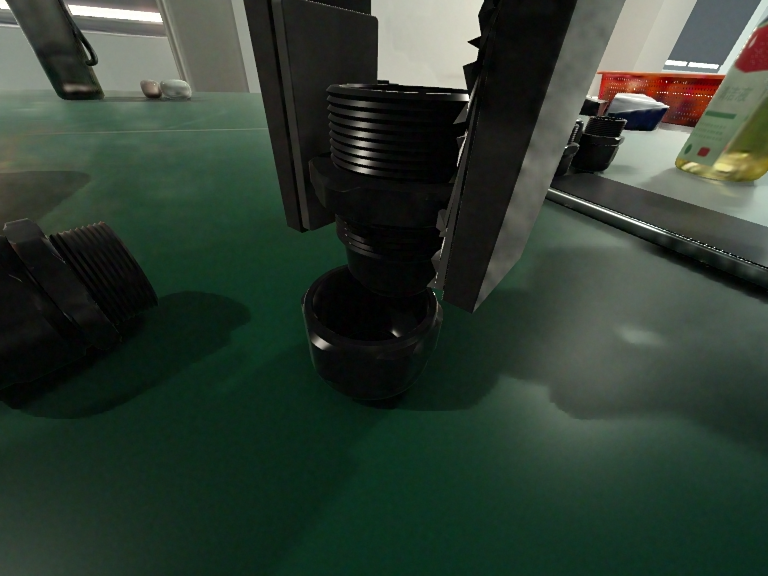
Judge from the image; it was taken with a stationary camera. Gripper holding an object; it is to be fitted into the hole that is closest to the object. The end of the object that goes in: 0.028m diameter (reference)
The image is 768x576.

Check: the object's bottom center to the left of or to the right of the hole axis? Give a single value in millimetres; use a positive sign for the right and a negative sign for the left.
6.5
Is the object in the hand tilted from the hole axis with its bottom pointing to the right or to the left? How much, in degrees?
0°
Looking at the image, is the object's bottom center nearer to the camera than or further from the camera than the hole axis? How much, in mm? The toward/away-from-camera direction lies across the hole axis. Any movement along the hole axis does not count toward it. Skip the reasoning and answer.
5.4 mm further
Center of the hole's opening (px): (371, 296)
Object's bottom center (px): (395, 276)
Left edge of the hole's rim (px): (313, 293)
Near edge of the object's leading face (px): (395, 300)
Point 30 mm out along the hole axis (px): (373, 192)
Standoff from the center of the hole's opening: 3.7 mm
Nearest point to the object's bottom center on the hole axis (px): (371, 286)
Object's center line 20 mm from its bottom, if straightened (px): (400, 211)
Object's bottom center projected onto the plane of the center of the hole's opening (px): (394, 286)
